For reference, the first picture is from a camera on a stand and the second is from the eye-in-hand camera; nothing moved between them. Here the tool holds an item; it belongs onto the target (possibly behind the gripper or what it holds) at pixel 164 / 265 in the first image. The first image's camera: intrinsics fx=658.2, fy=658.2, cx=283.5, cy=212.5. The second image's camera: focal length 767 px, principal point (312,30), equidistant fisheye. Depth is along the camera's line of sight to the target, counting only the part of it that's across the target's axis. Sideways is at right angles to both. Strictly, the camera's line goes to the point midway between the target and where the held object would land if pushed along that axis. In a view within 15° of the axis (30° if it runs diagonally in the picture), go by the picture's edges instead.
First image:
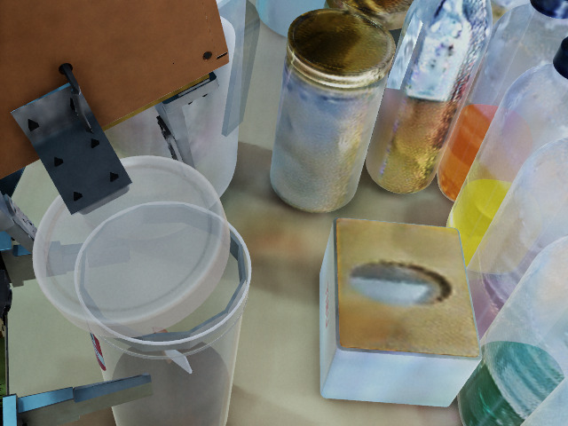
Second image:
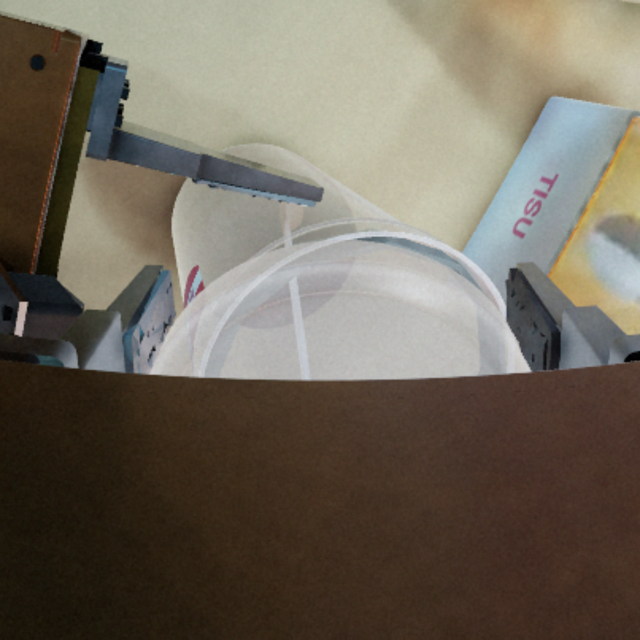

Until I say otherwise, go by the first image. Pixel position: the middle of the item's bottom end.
(137,249)

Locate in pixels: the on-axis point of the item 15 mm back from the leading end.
(128,234)

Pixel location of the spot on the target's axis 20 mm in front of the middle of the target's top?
(162,242)

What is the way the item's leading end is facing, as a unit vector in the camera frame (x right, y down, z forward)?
[0.11, 0.54, 0.84]

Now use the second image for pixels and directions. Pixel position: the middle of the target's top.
(366,392)

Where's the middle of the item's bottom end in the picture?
(339,416)

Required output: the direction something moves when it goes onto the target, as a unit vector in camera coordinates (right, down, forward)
[-0.24, -0.01, 0.97]

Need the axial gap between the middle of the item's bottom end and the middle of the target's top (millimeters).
18 mm

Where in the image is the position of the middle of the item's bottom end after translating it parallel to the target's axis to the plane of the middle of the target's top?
(322,387)

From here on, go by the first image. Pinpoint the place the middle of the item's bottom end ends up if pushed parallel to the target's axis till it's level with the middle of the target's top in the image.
(139,269)

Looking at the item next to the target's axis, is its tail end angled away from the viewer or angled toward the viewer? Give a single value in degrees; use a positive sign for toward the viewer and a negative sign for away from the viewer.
5

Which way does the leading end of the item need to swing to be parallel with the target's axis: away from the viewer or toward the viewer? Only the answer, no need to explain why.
toward

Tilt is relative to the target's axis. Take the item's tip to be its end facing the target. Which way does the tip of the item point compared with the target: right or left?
Right

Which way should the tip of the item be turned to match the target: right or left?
Left

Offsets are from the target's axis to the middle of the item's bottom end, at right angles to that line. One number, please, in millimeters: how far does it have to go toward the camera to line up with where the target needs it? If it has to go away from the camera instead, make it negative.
-1 mm
